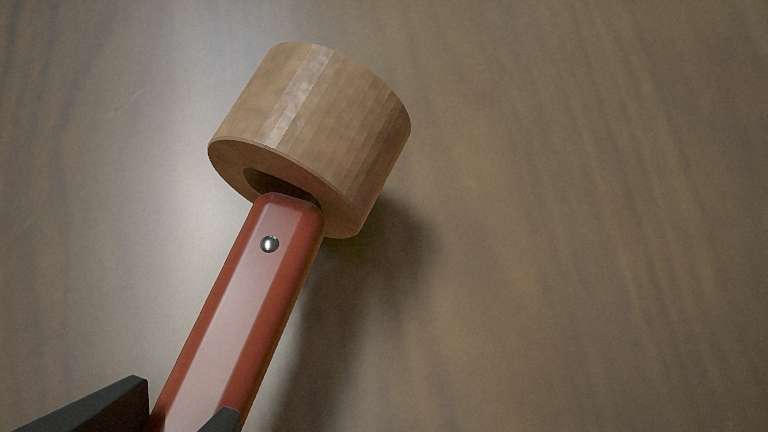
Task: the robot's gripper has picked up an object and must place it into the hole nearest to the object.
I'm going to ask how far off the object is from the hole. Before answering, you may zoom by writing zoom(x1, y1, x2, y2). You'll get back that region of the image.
zoom(70, 2, 500, 432)
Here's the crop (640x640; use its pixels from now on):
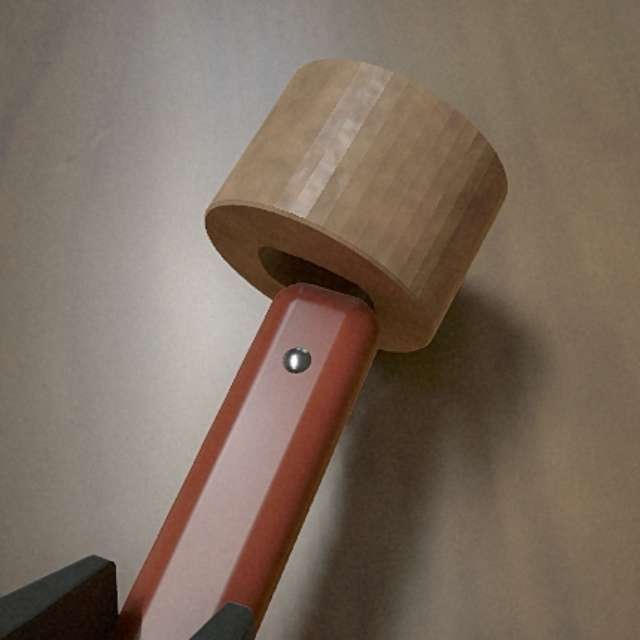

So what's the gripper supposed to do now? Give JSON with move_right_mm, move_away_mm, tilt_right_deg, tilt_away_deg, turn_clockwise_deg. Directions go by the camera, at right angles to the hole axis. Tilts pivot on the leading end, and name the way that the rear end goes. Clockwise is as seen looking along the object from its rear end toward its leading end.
{"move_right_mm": -4.0, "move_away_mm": 1.8, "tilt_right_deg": -5, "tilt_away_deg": 6, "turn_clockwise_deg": 0}
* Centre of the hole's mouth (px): (316, 283)
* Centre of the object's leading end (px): (337, 299)
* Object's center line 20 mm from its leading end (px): (285, 412)
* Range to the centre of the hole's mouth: 17.0 cm
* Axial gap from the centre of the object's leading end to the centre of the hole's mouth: 1.3 mm
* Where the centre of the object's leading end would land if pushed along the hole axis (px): (341, 292)
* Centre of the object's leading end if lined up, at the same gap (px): (312, 290)
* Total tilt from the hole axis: 8°
